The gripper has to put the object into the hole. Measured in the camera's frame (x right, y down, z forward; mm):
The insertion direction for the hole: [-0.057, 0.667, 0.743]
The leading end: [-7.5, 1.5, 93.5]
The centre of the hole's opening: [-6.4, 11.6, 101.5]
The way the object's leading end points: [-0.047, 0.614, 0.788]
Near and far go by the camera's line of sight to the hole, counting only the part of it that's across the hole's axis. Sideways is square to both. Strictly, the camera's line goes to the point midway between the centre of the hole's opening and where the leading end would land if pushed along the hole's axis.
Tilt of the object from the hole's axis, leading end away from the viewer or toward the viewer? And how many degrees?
Away, 4.0 degrees

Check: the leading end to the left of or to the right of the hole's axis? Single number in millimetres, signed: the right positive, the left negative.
-1.7

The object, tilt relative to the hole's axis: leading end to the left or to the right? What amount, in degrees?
Right, 0.7 degrees

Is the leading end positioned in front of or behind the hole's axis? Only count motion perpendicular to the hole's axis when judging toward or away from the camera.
Behind
